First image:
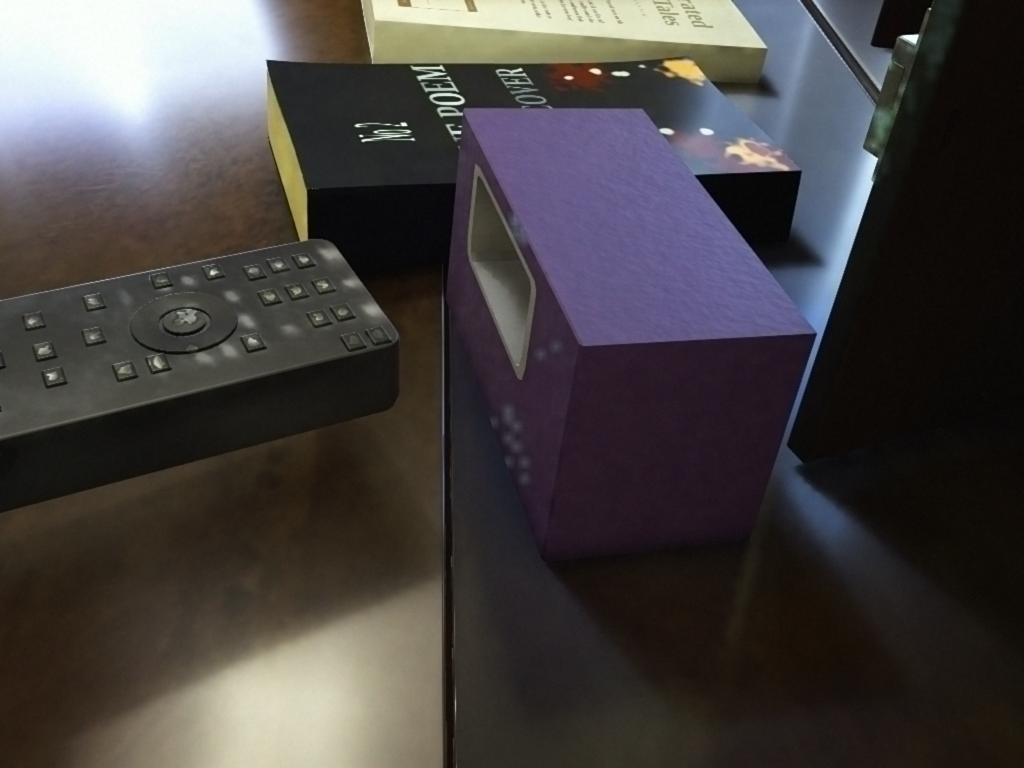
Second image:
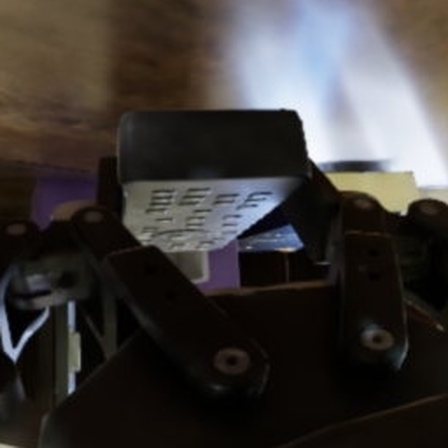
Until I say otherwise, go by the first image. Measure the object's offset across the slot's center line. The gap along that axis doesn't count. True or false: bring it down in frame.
False
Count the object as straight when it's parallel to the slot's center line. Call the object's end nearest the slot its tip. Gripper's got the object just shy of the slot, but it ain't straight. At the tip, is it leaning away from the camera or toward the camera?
Away
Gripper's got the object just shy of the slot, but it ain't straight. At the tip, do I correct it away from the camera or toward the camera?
Toward
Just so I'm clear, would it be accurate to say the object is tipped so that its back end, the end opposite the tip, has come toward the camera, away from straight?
Yes
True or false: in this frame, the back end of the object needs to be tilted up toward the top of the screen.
True
